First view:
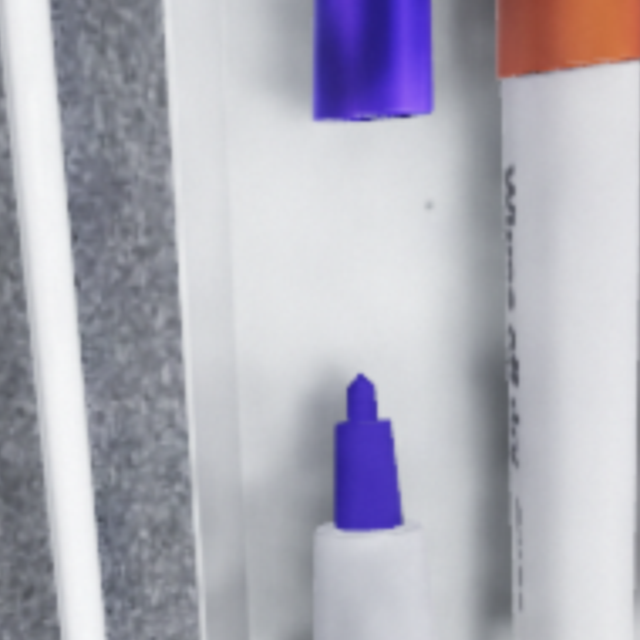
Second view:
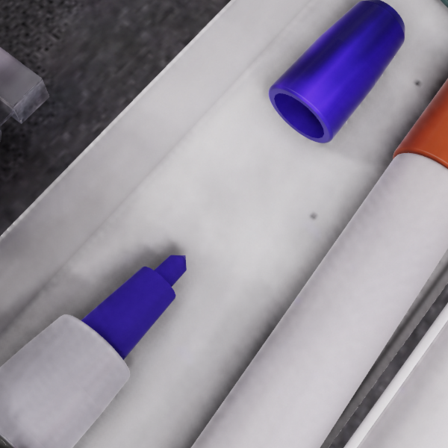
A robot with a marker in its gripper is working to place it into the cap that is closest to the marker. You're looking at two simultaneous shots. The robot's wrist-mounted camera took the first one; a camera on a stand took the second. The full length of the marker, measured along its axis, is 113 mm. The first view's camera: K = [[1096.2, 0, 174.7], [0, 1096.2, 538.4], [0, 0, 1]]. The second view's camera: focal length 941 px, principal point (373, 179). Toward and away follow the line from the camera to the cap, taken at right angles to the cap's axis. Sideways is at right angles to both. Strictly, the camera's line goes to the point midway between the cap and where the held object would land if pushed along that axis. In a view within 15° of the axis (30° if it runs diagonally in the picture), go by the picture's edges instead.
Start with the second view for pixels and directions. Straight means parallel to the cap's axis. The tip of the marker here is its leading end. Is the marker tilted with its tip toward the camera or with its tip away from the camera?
It's tilted 8° with its tip away from the camera.
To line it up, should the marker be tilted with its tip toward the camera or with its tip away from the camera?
Tilt it 8° with its tip toward the camera.
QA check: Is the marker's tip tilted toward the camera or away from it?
The tip is tilted 8° away from the camera.
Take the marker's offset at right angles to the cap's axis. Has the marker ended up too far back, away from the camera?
Yes
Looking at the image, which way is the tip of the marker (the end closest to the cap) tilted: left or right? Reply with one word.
right
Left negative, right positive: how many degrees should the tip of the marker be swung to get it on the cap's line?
-3°
